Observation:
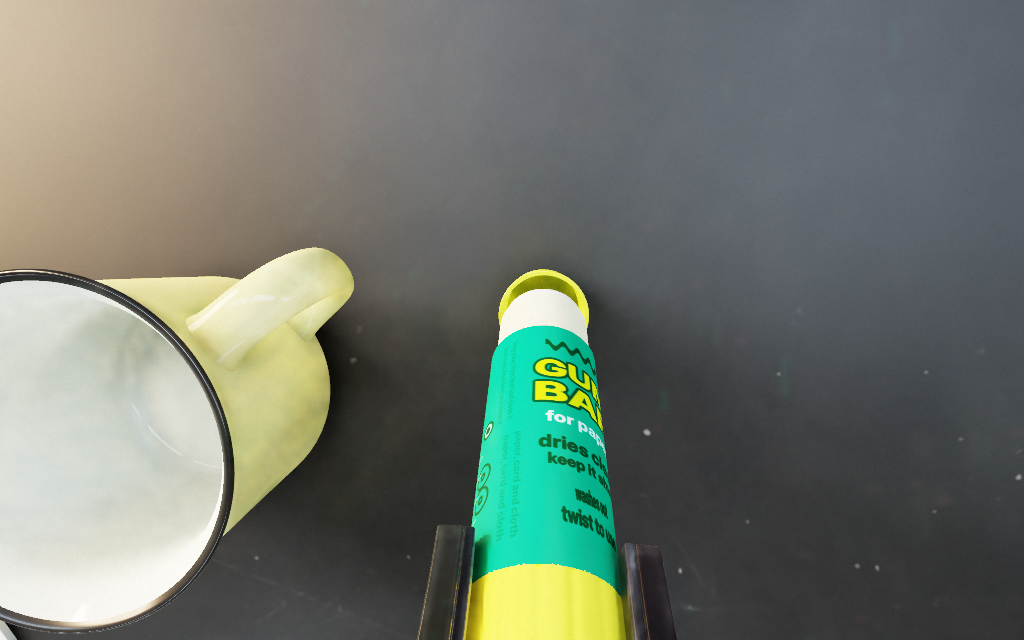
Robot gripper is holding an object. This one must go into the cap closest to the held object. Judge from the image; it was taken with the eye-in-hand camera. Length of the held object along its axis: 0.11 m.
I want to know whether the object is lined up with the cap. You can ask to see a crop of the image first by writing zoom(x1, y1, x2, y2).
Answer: zoom(260, 90, 750, 580)
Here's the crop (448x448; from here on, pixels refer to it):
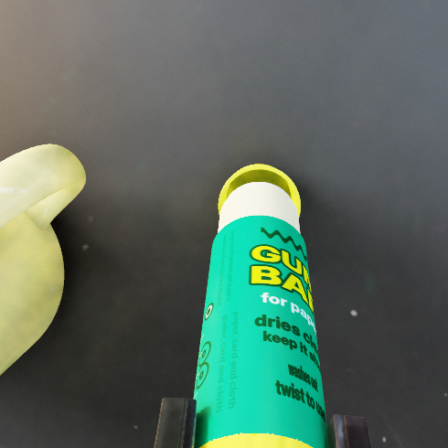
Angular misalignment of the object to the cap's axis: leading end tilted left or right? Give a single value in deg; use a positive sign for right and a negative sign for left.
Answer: 0.3
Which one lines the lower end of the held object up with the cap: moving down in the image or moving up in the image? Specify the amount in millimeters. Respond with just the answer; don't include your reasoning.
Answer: Up, 0.5 mm
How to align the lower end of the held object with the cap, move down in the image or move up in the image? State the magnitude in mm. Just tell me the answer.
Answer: Up, 0.5 mm
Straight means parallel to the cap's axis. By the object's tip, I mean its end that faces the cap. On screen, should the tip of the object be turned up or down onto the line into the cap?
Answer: down
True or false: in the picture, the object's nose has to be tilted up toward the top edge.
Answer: False
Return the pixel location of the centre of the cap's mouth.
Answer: (259, 206)
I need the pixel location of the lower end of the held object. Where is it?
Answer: (258, 210)
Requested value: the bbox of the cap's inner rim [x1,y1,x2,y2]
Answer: [222, 169, 296, 243]
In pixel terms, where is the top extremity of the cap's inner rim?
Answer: (259, 169)
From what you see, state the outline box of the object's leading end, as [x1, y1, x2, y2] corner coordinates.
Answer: [223, 180, 294, 238]
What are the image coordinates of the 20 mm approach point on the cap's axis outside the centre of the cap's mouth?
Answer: (259, 213)
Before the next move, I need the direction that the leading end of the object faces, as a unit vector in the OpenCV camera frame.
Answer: [0.05, -0.57, 0.82]
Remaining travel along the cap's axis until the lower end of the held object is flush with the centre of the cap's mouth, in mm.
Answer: Hard to tell from nearly end-on: roughly 0 to 17 mm. A look from the side would settle it.
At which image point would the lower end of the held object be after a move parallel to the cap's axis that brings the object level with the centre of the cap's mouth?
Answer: (258, 207)
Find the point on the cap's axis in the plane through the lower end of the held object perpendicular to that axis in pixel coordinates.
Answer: (259, 209)
